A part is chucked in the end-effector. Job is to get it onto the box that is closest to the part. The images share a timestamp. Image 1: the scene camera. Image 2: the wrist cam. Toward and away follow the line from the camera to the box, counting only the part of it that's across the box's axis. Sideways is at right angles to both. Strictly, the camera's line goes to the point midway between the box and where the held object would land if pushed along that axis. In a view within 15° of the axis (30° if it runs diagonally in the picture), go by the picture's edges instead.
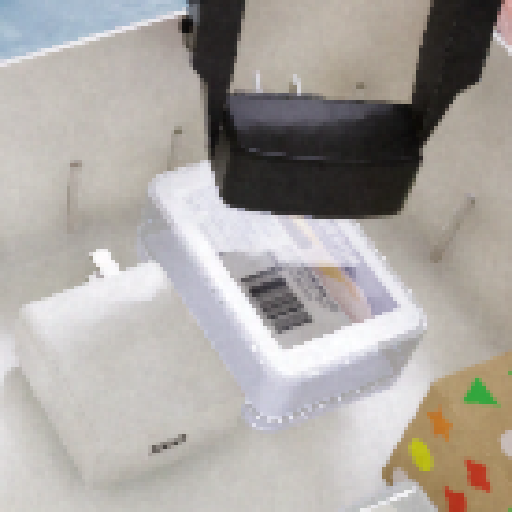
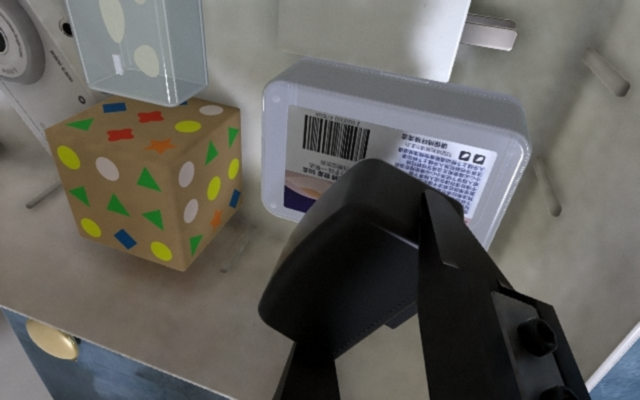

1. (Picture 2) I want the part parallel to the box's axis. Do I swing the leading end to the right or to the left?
Right
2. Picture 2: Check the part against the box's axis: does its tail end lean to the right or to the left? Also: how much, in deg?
Right, 5 degrees
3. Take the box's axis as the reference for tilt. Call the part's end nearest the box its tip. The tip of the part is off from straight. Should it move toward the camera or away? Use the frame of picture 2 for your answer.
away
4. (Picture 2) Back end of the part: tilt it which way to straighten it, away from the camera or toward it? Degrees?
Toward the camera, 2°
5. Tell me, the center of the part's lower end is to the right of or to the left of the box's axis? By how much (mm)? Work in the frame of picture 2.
Right, 0.6 mm
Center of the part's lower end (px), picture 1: (305, 186)
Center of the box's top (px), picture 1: (284, 250)
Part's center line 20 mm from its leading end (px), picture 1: (321, 137)
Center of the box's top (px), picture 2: (374, 182)
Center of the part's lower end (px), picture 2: (353, 235)
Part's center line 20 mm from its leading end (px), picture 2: (339, 286)
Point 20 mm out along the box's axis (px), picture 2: (360, 214)
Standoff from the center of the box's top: 31.5 mm
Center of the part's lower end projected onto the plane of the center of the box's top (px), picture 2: (376, 182)
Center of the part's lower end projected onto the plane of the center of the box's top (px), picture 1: (282, 248)
